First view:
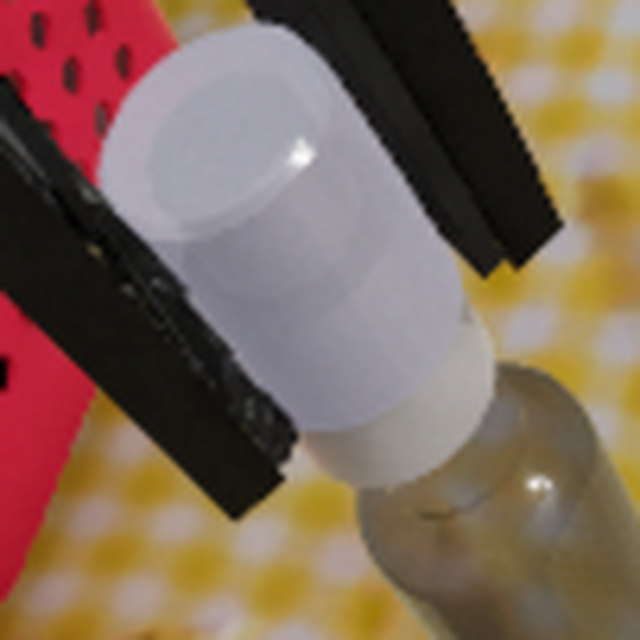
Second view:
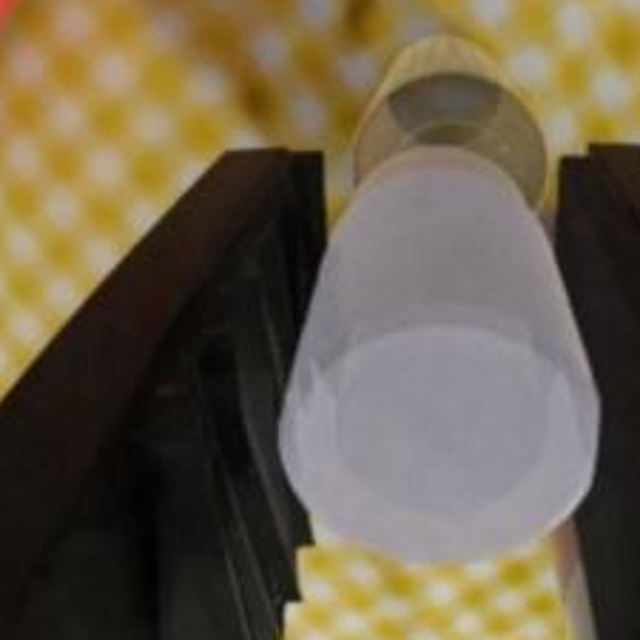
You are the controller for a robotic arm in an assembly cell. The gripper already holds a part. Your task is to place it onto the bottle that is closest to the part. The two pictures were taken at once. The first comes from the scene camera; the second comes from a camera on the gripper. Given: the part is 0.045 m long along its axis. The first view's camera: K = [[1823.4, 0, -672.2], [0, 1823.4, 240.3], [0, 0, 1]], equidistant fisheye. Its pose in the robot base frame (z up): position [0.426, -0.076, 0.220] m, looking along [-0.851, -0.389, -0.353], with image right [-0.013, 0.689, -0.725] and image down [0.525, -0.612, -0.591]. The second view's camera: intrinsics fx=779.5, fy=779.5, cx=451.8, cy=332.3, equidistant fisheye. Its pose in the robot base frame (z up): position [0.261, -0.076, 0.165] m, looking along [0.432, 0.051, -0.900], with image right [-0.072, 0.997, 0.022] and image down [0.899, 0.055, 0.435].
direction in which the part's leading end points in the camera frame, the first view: [0.72, 0.57, 0.39]
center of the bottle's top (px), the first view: (449, 440)
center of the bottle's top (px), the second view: (451, 184)
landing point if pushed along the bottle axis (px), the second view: (437, 201)
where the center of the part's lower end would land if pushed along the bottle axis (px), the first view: (446, 466)
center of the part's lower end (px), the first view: (395, 389)
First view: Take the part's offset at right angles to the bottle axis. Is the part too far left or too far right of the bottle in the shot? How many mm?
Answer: Left, 1.8 mm
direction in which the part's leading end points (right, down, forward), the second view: [-0.02, -0.47, 0.88]
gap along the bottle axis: 15.3 mm
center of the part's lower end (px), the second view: (437, 236)
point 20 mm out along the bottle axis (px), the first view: (381, 338)
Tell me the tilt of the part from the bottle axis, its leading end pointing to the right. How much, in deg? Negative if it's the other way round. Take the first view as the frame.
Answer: -0.3
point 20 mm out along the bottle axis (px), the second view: (455, 228)
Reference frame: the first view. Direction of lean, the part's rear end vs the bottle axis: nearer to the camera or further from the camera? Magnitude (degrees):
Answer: nearer, 2.4°
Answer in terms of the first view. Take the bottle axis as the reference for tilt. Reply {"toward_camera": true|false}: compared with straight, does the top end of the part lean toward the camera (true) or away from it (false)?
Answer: {"toward_camera": true}
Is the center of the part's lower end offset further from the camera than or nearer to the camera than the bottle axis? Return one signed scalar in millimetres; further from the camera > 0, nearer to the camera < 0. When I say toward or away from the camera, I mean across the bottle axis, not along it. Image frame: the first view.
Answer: -2.7
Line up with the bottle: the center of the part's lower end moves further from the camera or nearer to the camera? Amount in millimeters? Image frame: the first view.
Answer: further, 2.7 mm
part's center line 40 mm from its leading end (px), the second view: (441, 421)
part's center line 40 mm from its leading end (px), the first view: (231, 155)
